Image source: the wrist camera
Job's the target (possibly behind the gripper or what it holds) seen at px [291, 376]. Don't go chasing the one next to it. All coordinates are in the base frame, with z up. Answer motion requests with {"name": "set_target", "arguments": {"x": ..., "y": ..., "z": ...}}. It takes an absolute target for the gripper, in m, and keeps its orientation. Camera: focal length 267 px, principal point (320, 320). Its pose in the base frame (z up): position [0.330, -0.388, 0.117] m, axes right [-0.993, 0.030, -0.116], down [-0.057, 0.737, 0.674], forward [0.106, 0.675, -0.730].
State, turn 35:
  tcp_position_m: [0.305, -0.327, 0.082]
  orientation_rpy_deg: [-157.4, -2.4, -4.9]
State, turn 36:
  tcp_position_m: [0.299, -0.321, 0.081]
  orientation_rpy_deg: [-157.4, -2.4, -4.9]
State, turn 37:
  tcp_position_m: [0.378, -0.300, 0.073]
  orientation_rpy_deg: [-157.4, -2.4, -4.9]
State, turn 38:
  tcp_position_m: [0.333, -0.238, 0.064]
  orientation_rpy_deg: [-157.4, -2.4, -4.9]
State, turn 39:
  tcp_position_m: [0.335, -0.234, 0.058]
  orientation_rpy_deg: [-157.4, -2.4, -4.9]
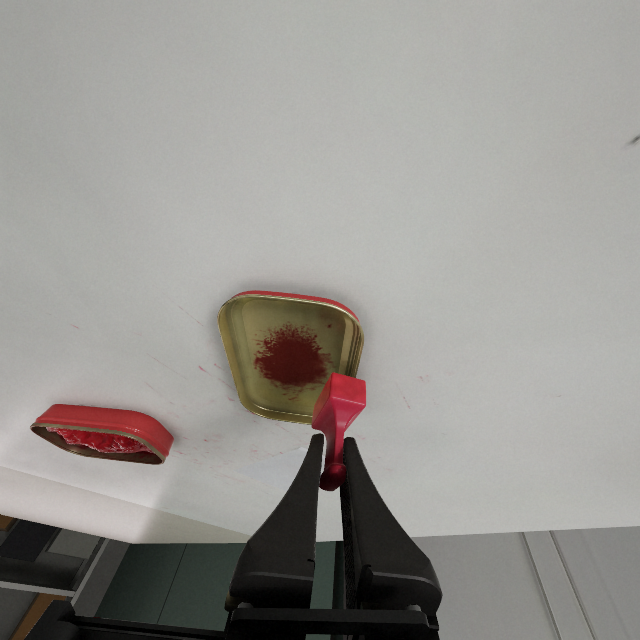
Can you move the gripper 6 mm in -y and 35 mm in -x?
{"name": "set_target", "arguments": {"x": 0.300, "y": -0.240, "z": 0.058}}

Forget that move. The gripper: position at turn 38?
[0.333, -0.238, 0.064]

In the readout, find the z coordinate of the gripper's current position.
0.058 m
